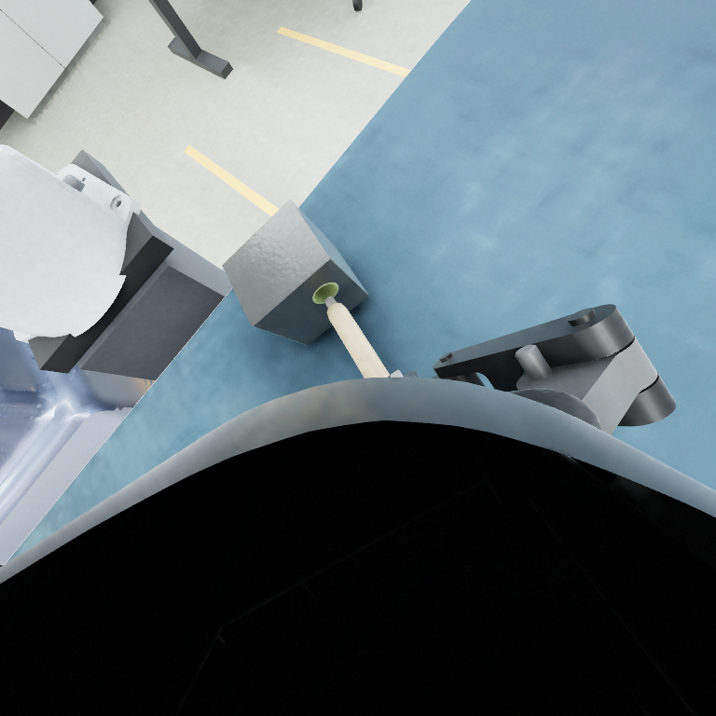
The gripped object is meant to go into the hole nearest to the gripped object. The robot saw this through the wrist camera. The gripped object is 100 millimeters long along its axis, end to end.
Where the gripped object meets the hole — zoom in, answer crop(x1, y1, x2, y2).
crop(280, 270, 380, 370)
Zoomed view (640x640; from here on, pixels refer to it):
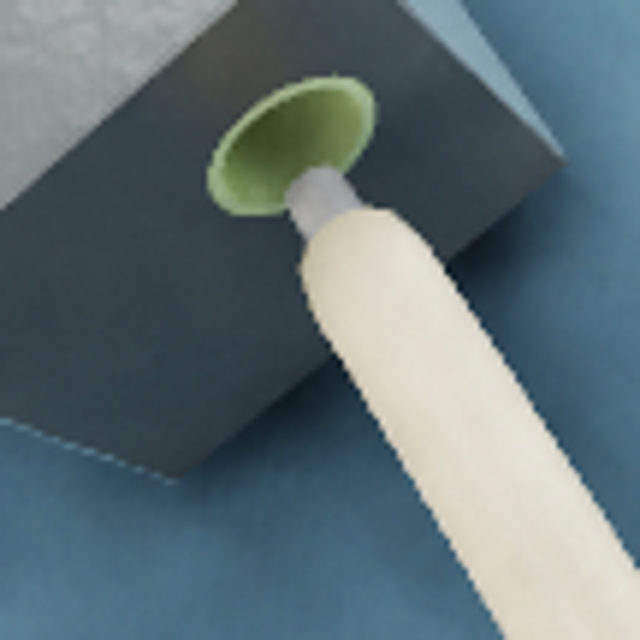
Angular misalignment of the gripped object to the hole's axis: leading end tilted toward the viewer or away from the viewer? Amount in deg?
Toward, 3 degrees
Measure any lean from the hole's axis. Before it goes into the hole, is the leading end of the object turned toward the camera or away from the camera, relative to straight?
toward
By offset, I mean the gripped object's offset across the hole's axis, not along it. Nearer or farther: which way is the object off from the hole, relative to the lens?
Farther
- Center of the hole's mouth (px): (293, 148)
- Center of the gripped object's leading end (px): (308, 181)
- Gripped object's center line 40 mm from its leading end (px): (517, 519)
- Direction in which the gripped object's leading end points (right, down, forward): [-0.50, -0.81, 0.31]
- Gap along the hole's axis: 2.7 mm
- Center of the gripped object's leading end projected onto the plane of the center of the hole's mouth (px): (295, 160)
